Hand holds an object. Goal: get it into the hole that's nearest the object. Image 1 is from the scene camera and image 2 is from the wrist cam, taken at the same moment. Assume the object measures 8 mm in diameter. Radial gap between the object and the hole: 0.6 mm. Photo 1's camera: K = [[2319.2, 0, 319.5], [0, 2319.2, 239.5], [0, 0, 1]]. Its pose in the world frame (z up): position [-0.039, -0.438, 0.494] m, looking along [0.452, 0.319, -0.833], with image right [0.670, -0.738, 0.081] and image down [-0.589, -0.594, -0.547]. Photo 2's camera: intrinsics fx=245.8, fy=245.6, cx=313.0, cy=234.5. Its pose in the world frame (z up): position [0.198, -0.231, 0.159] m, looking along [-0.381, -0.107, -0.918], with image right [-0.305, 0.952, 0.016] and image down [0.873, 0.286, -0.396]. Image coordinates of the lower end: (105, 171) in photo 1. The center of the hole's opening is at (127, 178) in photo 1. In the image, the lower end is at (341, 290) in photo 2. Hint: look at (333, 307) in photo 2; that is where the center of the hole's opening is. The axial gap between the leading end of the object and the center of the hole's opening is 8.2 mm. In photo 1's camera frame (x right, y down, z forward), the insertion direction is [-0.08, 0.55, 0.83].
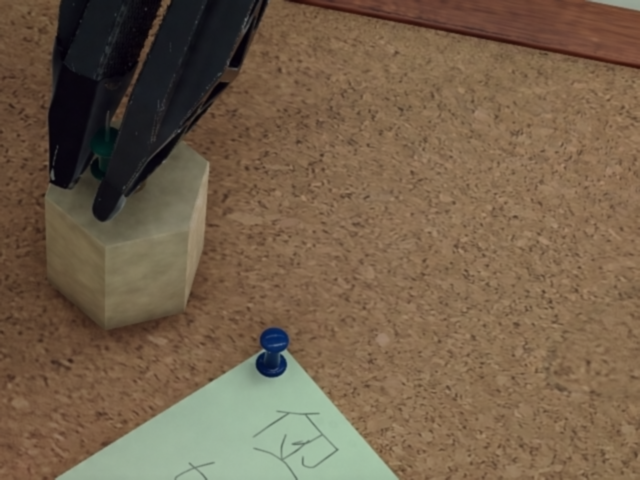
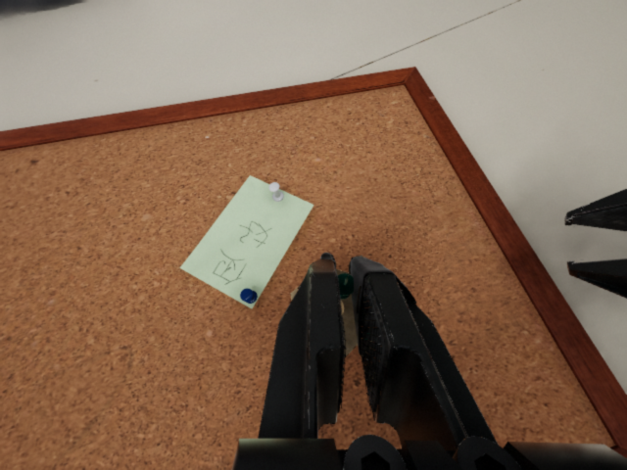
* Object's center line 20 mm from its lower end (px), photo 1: (108, 121)
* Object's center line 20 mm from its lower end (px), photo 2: (347, 278)
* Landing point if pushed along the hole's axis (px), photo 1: (105, 191)
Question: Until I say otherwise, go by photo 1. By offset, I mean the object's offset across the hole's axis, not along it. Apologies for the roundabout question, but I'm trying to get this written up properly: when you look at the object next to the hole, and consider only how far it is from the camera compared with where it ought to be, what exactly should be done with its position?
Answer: Move it farther from the camera
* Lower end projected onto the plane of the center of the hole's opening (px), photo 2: (339, 294)
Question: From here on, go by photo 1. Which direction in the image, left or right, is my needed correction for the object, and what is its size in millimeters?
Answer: Right, 5 mm
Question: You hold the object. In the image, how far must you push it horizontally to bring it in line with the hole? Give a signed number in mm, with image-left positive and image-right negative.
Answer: -5 mm
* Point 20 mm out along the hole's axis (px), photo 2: (338, 300)
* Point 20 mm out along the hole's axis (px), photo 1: (128, 127)
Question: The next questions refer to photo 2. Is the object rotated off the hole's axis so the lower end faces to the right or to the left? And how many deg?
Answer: Right, 2 degrees
